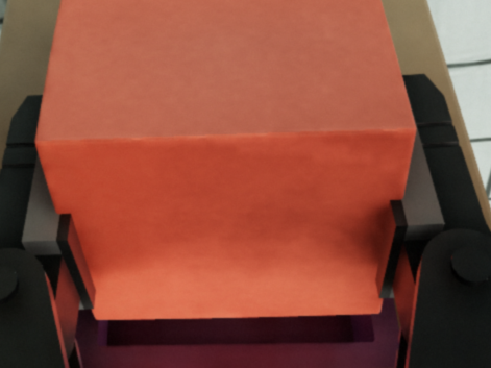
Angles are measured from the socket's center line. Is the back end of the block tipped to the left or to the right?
left
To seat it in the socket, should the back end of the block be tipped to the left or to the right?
right
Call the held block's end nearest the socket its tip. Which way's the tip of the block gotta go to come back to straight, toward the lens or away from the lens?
Away
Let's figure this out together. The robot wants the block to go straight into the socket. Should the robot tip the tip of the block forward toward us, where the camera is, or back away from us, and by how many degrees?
Back away from us, 5.6 degrees.
